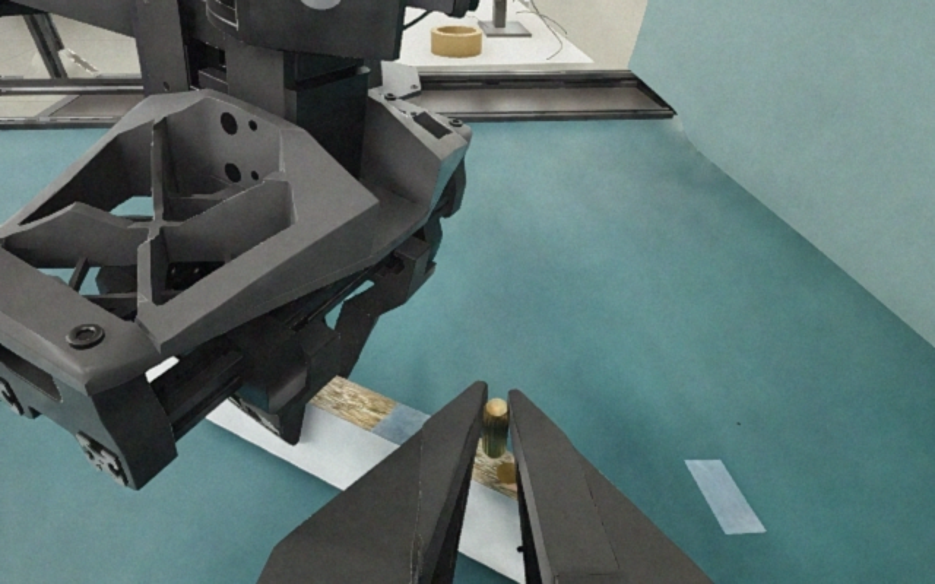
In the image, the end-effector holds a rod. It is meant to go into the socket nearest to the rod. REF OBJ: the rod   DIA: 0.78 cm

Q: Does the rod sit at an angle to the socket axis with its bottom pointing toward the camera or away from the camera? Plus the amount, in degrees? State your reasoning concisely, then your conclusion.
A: Bottom at (494,450)
20 mm back along its center line: (496,415)
If it were straight, that would be at (498,410)
The difference has a component of 5.5 px toward the camera
At about 2.71 px/mm, that's 5.5 / 2.71 = 2.0 mm
Its tail end leans asin(2.0 / 20) = 6° that way, so its bottom points away from the camera
=> Away, 6°

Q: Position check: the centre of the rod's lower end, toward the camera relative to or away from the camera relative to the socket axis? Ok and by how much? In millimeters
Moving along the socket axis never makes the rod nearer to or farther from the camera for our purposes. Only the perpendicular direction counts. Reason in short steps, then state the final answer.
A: Bottom at (494,450), socket at (508,473)
Gap along the axis ≈ 8.7 mm
Pushed straight in, it lands at (492,466)
Its miss has a component of 4.3 px away from the camera
Scale that way ≈ 2.69 px/mm
Offset = 4.3 / 2.69 = 1.6 mm
=> Away, 1.6 mm

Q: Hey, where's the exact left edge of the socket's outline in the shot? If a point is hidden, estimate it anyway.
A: (496,471)

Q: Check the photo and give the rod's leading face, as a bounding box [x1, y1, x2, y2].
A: [482, 440, 505, 460]

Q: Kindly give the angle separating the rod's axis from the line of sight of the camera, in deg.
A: 29°

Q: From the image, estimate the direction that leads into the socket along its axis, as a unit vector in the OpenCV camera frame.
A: [-0.03, 0.79, 0.61]

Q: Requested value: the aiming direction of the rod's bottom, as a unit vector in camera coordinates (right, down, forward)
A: [0.00, 0.73, 0.69]

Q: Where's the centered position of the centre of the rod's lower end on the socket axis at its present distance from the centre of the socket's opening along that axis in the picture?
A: (510,457)
